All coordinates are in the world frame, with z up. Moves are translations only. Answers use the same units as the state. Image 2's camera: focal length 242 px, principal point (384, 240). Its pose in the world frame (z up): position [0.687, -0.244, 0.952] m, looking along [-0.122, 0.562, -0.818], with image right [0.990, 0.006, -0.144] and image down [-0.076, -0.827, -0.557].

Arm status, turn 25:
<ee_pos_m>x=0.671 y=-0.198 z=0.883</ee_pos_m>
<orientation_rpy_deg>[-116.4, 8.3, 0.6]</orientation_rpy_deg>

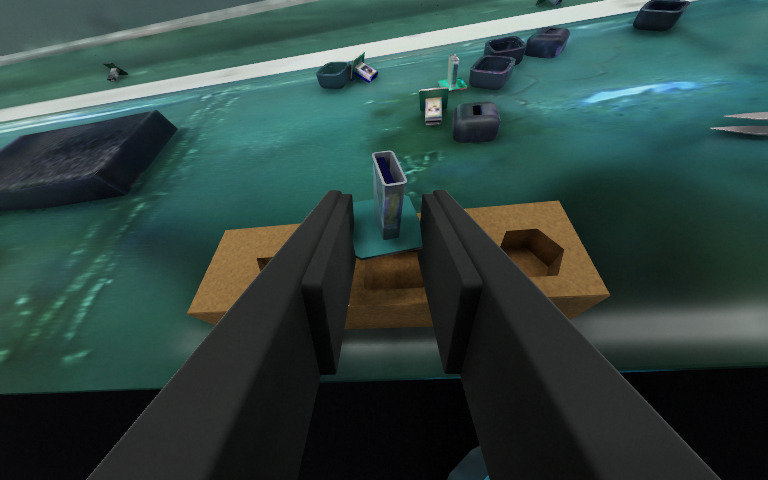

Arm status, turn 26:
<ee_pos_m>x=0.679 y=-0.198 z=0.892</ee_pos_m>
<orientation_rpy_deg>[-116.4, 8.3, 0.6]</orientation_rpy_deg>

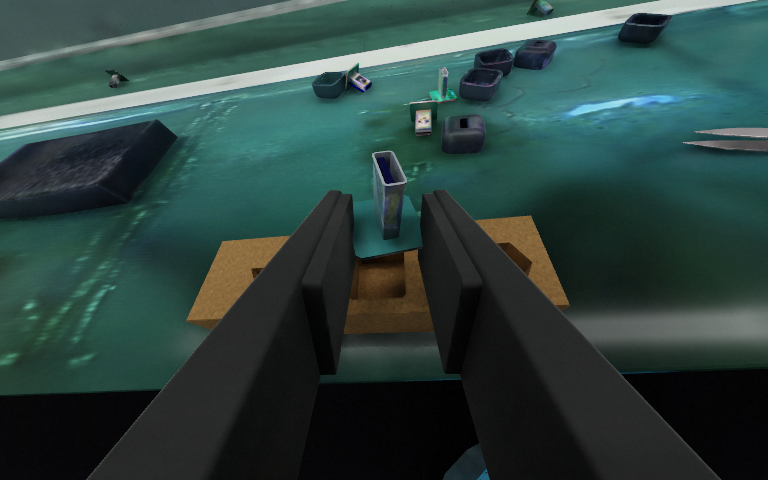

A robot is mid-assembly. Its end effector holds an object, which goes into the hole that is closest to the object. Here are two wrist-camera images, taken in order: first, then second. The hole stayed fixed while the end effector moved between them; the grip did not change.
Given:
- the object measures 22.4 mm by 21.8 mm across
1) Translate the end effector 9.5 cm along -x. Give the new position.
x=0.584 y=-0.198 z=0.892

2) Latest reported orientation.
[-116.4, 8.3, 0.6]
